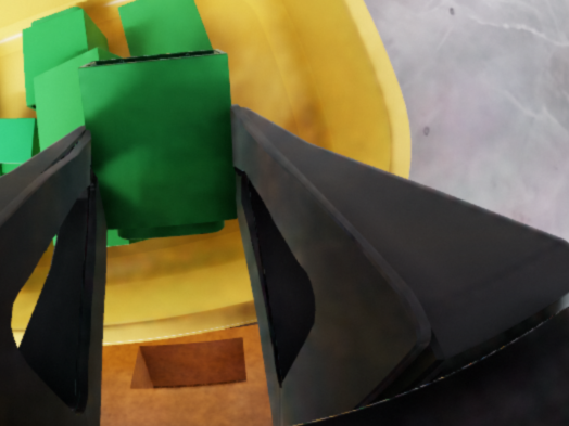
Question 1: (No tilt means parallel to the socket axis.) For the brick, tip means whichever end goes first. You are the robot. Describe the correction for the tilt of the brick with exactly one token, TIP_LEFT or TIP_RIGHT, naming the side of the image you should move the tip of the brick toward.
TIP_RIGHT

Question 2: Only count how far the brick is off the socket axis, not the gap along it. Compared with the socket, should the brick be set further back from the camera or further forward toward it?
Further back

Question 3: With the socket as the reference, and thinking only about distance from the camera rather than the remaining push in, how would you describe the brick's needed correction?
Further from the camera

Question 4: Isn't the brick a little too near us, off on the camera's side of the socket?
Yes

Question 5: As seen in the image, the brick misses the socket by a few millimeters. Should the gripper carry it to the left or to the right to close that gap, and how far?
To the left, 4.0 mm

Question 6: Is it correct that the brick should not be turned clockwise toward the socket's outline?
No

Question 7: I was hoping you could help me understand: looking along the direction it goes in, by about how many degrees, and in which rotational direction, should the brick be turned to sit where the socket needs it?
5° clockwise

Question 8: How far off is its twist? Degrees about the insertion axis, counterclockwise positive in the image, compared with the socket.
+5
